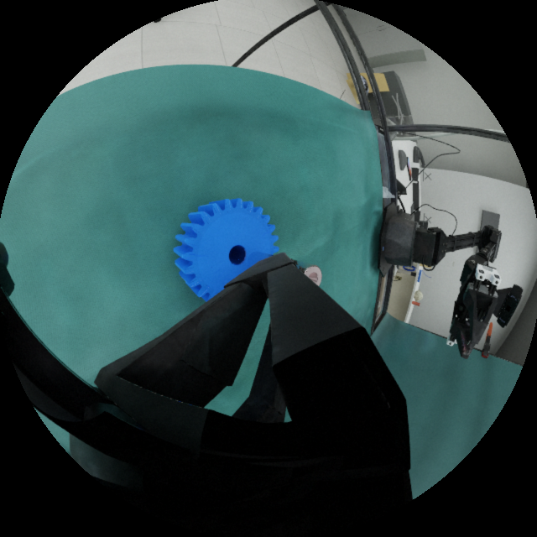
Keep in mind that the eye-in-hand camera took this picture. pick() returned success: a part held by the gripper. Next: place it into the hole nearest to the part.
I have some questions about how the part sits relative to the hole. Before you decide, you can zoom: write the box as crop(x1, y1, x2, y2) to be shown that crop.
crop(190, 210, 290, 310)
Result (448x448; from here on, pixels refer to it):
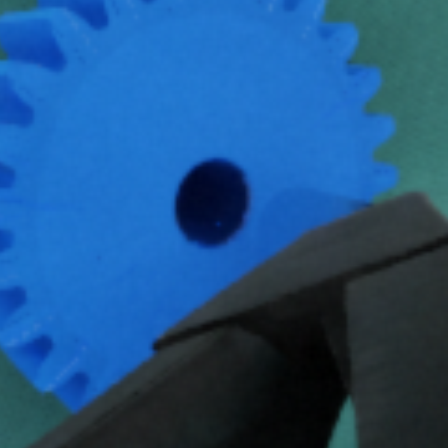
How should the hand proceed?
Tilt the part's tail end 8° farther from the camera, pivoting on its leading end. Then push it straight in.
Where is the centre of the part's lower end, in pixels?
(293, 228)
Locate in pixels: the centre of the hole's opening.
(214, 203)
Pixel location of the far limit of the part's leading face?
(327, 240)
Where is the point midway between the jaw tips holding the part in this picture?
(430, 271)
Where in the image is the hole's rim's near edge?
(179, 192)
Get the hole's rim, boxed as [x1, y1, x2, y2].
[177, 162, 249, 245]
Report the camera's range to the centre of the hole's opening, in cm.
13.6 cm
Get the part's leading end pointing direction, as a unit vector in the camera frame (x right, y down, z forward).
[-0.53, -0.19, 0.83]
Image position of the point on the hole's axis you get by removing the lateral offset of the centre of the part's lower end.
(293, 230)
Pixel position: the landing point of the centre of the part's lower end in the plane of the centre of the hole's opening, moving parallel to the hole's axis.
(214, 202)
